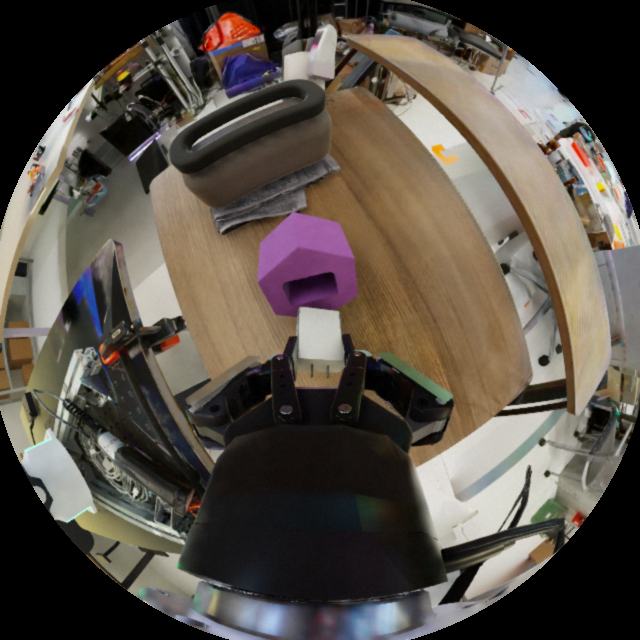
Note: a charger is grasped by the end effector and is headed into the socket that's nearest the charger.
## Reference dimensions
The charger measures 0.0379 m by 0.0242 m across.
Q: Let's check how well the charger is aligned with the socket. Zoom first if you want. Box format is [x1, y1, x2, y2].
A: [230, 240, 390, 400]
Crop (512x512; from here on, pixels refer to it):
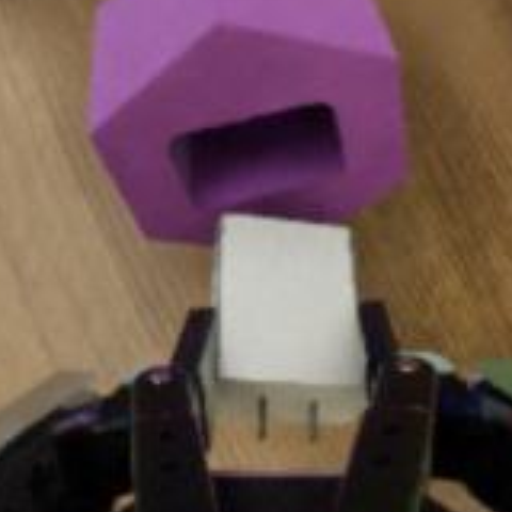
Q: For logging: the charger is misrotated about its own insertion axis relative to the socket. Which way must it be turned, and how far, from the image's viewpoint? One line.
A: counterclockwise 19 degrees
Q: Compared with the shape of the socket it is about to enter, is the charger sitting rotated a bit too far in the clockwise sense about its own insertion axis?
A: Yes
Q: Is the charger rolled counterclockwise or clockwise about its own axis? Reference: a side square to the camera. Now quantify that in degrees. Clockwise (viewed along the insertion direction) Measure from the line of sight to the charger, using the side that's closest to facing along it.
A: Clockwise, 9°
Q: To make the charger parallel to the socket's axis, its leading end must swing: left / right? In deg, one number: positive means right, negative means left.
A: -8
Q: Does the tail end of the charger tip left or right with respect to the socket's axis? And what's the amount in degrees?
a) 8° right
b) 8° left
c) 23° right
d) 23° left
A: b
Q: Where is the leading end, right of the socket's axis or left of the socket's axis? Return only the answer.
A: Right
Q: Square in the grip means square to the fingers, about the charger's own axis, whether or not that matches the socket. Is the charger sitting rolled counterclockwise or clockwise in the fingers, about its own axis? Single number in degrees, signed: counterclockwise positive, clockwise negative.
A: -11
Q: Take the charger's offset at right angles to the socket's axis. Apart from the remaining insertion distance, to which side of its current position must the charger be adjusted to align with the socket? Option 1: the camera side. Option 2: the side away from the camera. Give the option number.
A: 1
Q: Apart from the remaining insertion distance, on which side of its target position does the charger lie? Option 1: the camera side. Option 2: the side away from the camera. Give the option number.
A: 2
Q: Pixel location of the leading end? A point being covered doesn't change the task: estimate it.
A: [284, 245]
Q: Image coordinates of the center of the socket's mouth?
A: [259, 157]
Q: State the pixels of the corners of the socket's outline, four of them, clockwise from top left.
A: [162, 139], [334, 96], [348, 175], [194, 212]
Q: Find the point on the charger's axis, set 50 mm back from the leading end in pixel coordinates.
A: [286, 409]
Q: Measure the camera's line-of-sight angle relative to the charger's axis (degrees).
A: 53°
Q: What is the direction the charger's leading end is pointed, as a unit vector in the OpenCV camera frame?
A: [-0.01, -0.80, 0.59]
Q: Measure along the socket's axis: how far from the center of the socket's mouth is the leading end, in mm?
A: 7 mm
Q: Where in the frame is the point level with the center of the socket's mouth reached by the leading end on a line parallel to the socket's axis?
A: [280, 225]
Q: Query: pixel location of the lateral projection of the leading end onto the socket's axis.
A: [263, 178]
